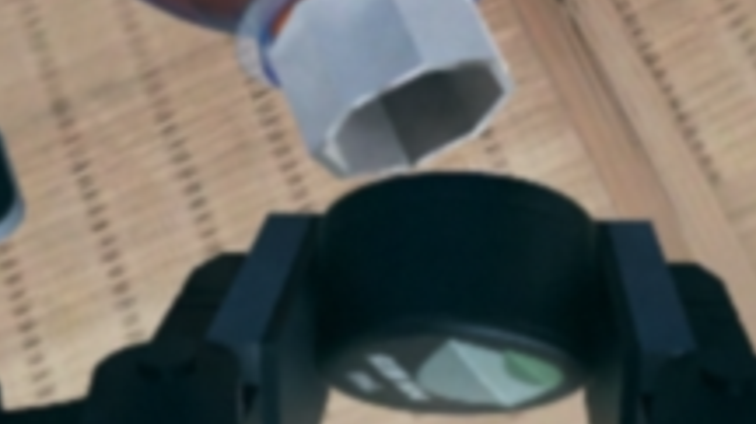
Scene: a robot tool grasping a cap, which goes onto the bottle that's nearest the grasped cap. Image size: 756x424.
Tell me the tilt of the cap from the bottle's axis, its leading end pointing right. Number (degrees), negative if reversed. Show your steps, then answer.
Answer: Leading end at (458, 230)
10 mm back along its center line: (456, 315)
If it were straight, that would be at (494, 309)
The difference has a component of 36.9 px left
At about 9.27 px/mm, that's 36.9 / 9.27 = 4.0 mm
Its rear end leans asin(4.0 / 10) = 24° that way, so its leading end points right
=> 24

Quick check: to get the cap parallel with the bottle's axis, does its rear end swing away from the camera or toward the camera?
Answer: Away

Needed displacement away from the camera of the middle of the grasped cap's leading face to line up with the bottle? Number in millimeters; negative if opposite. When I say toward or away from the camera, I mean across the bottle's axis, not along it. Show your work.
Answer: Leading end at (458, 230), bottle at (416, 121)
Gap along the axis ≈ 13.3 mm
Pushed straight on, it lands at (412, 131)
Its miss has a component of 7.2 px away from the camera
Scale that way ≈ 3.6 px/mm
Offset = 7.2 / 3.6 = 2.0 mm
=> -2.0

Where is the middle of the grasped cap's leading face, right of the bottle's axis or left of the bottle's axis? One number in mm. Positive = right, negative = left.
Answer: -0.9
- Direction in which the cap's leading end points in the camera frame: [0.01, -0.88, 0.47]
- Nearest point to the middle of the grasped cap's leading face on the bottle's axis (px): (462, 221)
